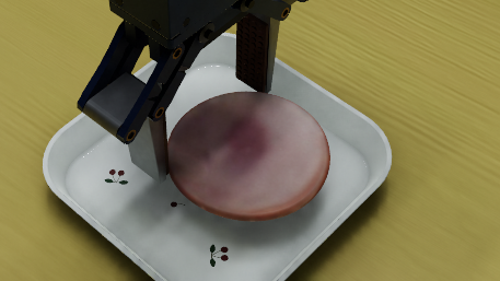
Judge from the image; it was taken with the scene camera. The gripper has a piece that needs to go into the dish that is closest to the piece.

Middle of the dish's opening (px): (217, 154)
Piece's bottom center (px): (247, 155)
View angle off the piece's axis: 38 deg
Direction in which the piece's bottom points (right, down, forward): [0.00, 0.68, 0.74]
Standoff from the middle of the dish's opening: 5.3 mm
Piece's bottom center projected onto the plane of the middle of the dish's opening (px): (247, 161)
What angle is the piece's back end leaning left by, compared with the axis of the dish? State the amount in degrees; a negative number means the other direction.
-1
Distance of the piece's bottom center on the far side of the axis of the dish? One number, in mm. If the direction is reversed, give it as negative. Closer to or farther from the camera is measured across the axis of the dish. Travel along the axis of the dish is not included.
-4.4
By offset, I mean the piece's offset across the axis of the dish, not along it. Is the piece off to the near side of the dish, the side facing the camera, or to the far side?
near
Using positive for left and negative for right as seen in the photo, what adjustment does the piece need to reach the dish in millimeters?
+16.3 mm
